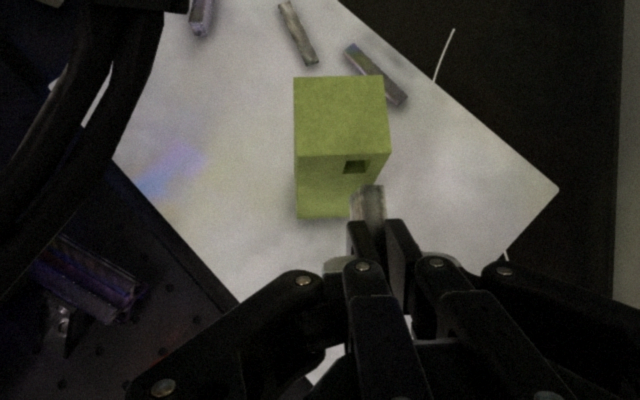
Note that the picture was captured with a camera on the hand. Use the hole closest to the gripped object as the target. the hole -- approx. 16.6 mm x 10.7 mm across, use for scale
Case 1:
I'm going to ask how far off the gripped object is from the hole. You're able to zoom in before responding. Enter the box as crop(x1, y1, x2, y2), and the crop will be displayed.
crop(300, 140, 410, 250)
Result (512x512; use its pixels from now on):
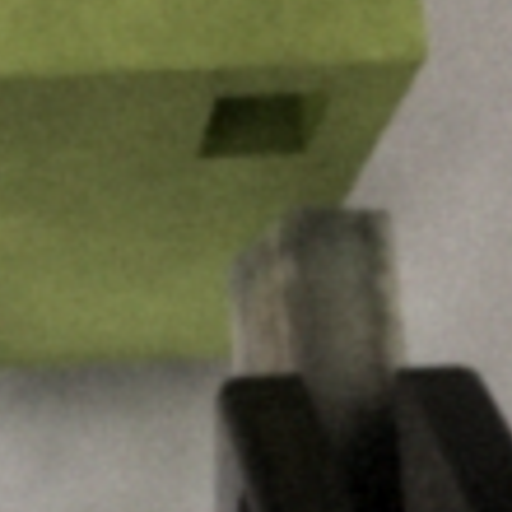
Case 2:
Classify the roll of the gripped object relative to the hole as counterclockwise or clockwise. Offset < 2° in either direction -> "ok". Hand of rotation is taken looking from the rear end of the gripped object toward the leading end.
Clockwise
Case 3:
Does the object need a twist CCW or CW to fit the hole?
It needs a 15.4° twist CCW.
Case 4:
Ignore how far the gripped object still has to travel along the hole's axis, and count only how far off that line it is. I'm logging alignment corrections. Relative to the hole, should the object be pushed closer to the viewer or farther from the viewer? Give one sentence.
It should be pushed closer to the viewer.
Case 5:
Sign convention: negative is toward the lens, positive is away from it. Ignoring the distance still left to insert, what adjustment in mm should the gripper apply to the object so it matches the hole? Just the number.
-3.2
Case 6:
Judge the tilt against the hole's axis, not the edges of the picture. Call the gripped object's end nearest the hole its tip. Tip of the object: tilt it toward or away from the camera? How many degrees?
Toward, 5.0°
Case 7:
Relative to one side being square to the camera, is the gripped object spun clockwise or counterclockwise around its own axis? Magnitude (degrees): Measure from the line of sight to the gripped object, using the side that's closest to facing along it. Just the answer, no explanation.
26.3° clockwise
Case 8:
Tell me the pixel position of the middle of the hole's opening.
[262, 126]
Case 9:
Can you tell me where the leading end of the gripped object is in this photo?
[306, 235]
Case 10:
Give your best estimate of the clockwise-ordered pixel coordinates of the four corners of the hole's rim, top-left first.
[216, 96], [334, 91], [305, 154], [196, 158]
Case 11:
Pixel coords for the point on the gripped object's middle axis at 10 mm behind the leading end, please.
[315, 336]
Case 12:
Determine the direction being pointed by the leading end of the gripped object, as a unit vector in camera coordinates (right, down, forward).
[-0.05, -0.93, 0.35]
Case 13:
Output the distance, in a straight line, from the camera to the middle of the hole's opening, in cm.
18.3 cm
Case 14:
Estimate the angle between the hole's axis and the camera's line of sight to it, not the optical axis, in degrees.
70.1
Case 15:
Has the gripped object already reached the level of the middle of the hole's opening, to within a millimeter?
No
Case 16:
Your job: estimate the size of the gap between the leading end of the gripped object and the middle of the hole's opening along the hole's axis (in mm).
10.0
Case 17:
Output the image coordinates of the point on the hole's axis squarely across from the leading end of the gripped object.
[272, 228]
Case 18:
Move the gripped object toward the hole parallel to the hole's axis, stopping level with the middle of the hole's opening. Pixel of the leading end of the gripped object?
[295, 134]
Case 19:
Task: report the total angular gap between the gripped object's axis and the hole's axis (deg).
5.0
